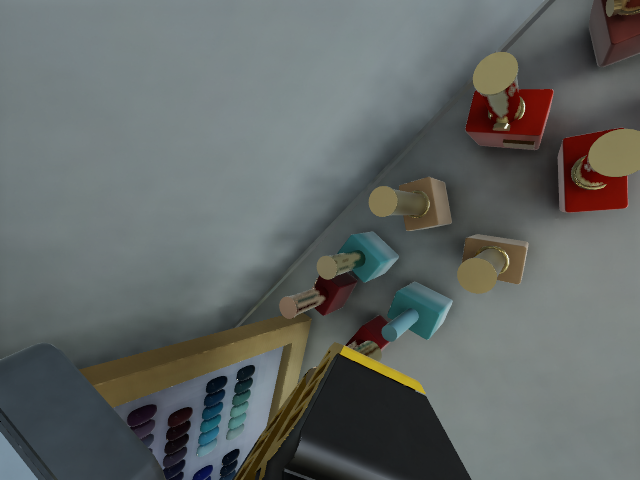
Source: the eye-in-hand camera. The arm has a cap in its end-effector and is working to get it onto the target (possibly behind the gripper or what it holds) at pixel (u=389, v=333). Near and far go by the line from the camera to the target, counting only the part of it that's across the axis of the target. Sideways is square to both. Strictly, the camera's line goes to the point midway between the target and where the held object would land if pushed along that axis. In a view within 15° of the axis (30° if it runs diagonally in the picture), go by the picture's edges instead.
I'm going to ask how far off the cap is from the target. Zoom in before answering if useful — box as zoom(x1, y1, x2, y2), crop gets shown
zoom(330, 300, 430, 400)
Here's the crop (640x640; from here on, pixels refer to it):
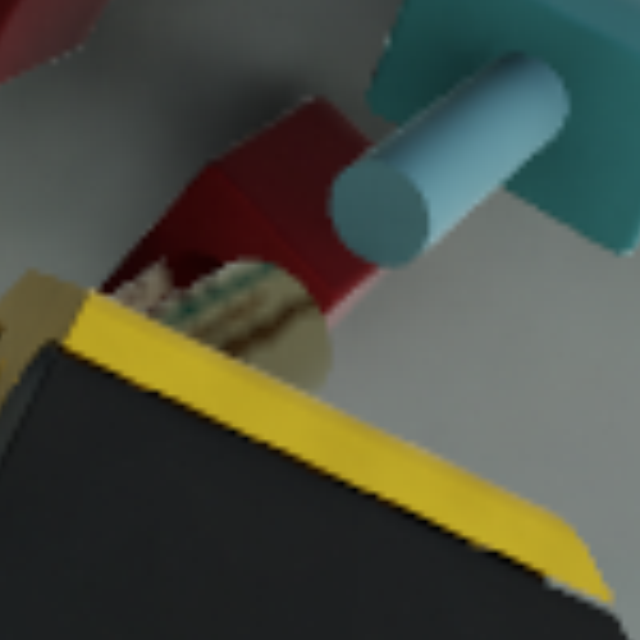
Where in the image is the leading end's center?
(263, 336)
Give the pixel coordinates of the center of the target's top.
(379, 214)
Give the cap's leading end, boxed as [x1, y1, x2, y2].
[197, 259, 331, 413]
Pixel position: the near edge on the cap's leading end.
(312, 296)
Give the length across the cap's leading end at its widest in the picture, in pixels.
162 px
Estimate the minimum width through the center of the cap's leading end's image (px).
123 px
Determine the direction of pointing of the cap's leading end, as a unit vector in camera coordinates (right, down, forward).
[0.62, -0.02, 0.79]
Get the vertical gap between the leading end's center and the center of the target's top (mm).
13 mm
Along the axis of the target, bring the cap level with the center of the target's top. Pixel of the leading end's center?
(329, 281)
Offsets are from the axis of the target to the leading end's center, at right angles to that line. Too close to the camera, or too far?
Too far.
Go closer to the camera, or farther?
Closer.
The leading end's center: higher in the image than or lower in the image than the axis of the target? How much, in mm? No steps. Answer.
lower, 2 mm
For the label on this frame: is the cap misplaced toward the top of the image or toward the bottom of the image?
Bottom
